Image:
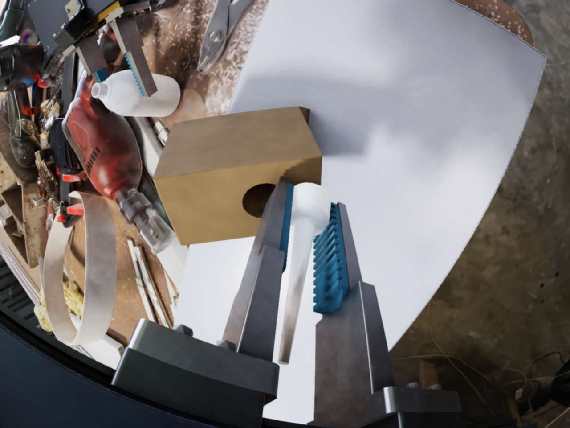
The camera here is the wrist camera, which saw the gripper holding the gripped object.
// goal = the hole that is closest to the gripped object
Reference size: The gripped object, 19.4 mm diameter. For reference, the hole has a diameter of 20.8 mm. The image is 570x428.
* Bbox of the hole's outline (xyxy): [242, 183, 287, 218]
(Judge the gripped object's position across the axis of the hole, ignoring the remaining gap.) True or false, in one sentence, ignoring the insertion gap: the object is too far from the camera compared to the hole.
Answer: False, it is not too far from the camera.
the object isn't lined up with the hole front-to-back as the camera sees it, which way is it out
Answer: forward, toward the camera
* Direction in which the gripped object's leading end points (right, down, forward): [0.15, -0.70, 0.70]
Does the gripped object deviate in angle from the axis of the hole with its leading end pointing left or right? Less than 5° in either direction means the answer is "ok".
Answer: Right
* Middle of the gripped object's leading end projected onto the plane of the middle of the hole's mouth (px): (305, 189)
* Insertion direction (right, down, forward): [-0.14, -0.68, 0.72]
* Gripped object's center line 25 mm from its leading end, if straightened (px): (322, 243)
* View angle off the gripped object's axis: 41.8°
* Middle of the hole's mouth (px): (265, 201)
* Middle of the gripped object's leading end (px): (308, 199)
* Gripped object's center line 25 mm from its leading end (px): (302, 244)
